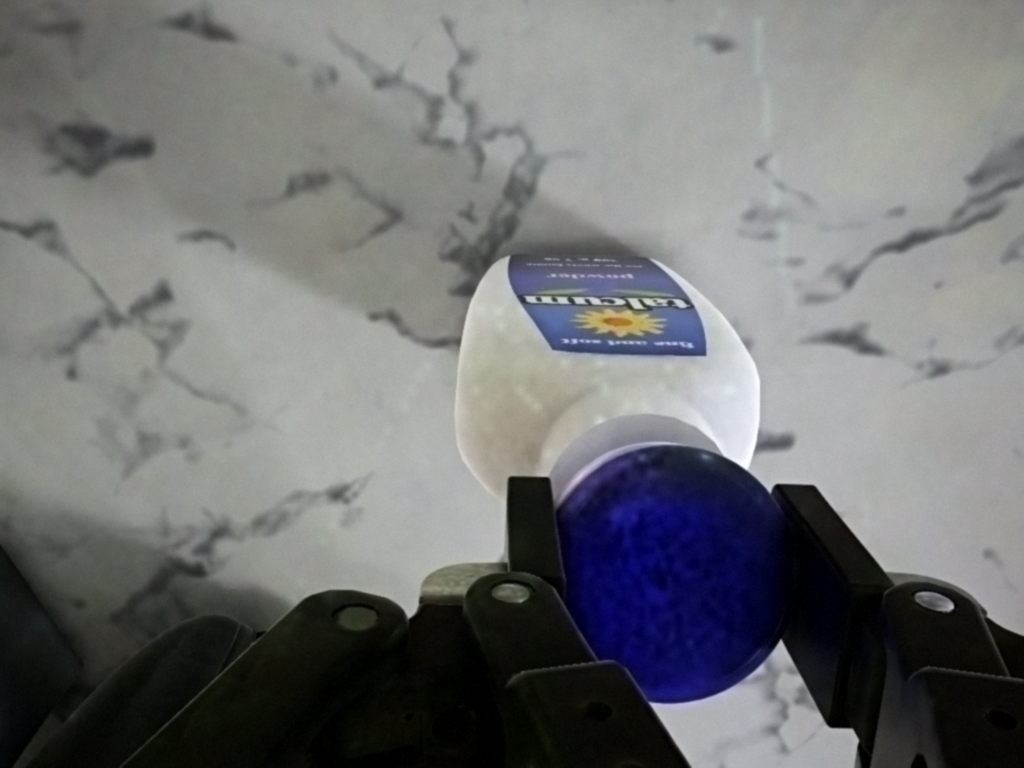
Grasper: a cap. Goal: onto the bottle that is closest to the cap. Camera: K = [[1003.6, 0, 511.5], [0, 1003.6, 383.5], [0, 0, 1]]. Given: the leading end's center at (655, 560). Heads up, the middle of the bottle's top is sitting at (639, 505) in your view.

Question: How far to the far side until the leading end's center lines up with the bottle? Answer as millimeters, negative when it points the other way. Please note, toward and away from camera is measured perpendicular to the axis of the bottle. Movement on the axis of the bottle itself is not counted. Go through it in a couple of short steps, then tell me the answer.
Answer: Leading end at (655, 560), bottle at (639, 505)
Gap along the axis ≈ 20.6 mm
Pushed straight on, it lands at (637, 507)
Its miss has a component of 2.2 px to the far side
Scale that way ≈ 4.85 px/mm
Offset = 2.2 / 4.85 = 0.5 mm
Answer: -0.5
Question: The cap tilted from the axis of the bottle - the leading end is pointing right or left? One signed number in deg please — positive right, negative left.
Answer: -7
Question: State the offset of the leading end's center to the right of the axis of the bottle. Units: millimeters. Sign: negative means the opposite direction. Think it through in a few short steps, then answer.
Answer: Leading end at (655, 560), bottle at (639, 505)
Gap along the axis ≈ 20.6 mm
Pushed straight on, it lands at (637, 507)
Its miss has a component of 2.6 px left
Scale that way ≈ 5.37 px/mm
Offset = 2.6 / 5.37 = 0.5 mm
Answer: -0.5
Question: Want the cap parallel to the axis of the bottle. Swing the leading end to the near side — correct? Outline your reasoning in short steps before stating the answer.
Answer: If it were straight, the cap would be seen about 30° from end-on
It's seen about 13° from end-on
Its rear end leans 30 - 13 = 17° to the near side, so its leading end points to the far side
Answer: yes
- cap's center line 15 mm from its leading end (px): (673, 575)
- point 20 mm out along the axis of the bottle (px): (656, 555)
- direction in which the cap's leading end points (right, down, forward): [-0.04, 0.02, 1.00]
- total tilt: 19°
